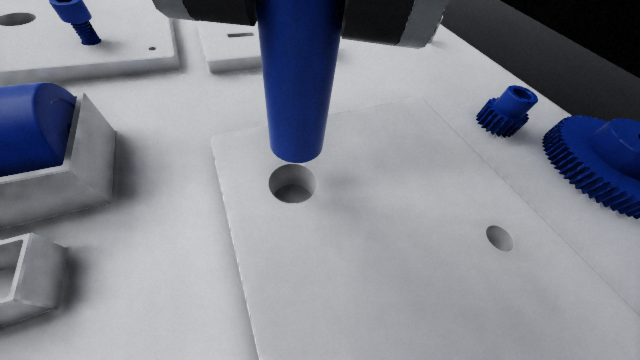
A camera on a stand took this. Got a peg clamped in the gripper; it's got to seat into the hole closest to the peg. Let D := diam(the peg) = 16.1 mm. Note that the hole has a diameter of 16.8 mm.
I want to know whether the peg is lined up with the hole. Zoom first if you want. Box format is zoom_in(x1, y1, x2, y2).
zoom_in(120, 0, 410, 290)
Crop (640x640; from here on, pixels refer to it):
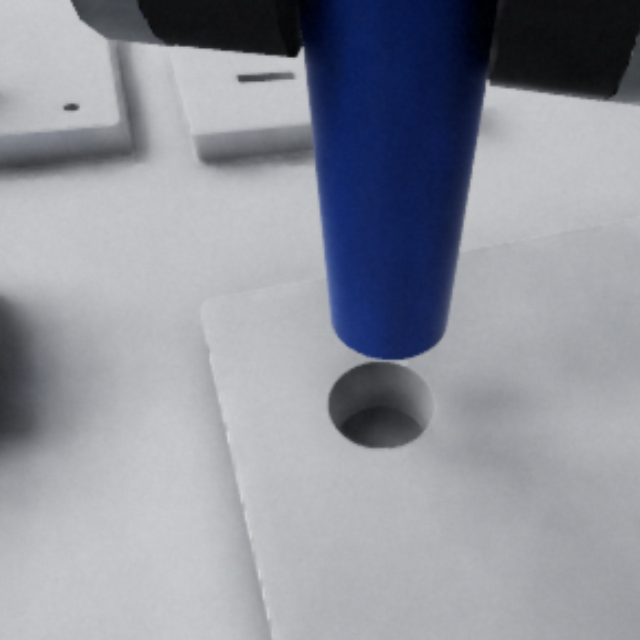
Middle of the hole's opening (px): (382, 402)
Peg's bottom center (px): (389, 317)
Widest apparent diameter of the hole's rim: 106 px
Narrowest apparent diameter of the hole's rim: 86 px
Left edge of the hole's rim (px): (328, 400)
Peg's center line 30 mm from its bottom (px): (397, 89)
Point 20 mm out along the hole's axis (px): (385, 314)
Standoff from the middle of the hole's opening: 16.1 mm
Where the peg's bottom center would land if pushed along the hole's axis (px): (386, 386)
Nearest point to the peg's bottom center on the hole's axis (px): (384, 334)
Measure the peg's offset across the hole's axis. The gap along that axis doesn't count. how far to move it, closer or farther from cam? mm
closer, 3.3 mm
